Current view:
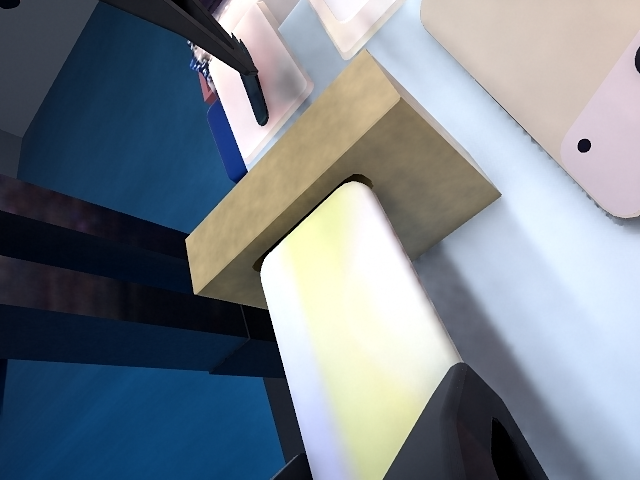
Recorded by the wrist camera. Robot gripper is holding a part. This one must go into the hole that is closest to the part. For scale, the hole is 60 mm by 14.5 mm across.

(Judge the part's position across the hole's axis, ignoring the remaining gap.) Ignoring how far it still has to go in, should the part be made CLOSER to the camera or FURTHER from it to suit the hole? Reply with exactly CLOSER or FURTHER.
FURTHER

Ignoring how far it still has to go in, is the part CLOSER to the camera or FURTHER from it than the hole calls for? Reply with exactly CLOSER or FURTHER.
CLOSER

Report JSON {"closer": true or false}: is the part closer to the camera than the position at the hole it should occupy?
{"closer": true}

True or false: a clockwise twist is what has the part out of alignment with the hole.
False
